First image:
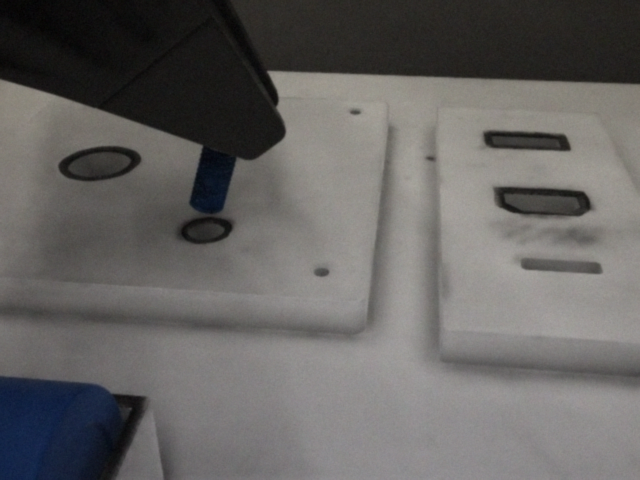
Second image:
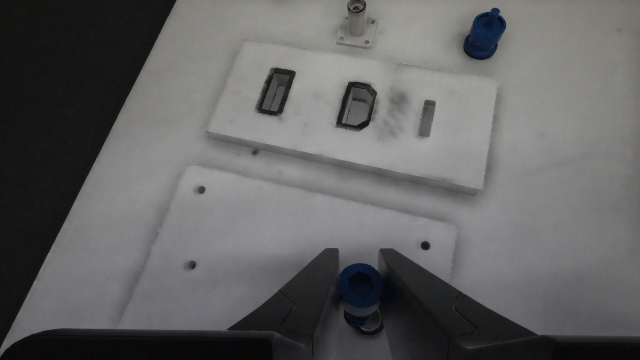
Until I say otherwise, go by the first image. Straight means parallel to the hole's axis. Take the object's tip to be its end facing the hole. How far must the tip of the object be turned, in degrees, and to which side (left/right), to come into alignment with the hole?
16 degrees, right

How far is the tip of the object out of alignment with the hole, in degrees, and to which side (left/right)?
16 degrees, left

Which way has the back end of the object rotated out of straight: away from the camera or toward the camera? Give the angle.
Toward the camera, 4°

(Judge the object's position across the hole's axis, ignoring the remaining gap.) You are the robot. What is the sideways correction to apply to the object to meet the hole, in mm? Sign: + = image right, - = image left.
-0.7 mm

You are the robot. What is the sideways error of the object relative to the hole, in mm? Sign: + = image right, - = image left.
+0.7 mm

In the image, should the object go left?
Yes

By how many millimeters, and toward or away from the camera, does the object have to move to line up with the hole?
4.1 mm toward the camera.

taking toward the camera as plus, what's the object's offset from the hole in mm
-4.1 mm
